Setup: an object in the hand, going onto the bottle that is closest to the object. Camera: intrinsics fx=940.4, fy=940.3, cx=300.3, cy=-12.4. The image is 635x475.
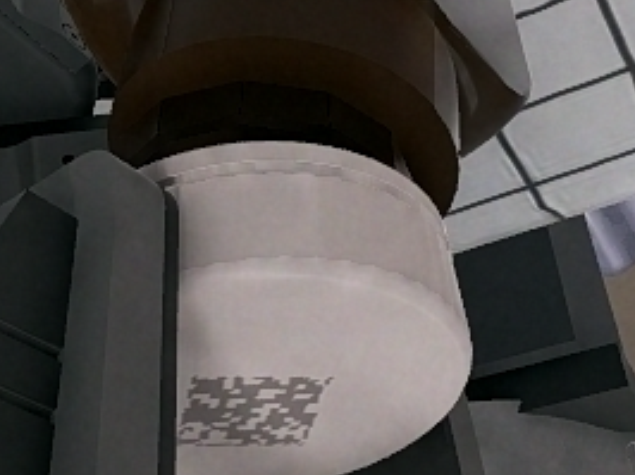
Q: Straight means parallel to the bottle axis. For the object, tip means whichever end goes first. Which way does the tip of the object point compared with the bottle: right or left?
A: Left
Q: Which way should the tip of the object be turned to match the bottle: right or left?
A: Right
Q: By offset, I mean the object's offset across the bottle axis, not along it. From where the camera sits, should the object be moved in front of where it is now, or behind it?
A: behind
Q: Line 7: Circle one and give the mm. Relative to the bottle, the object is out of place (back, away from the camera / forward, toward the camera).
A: Forward, toward the camera, 2 mm
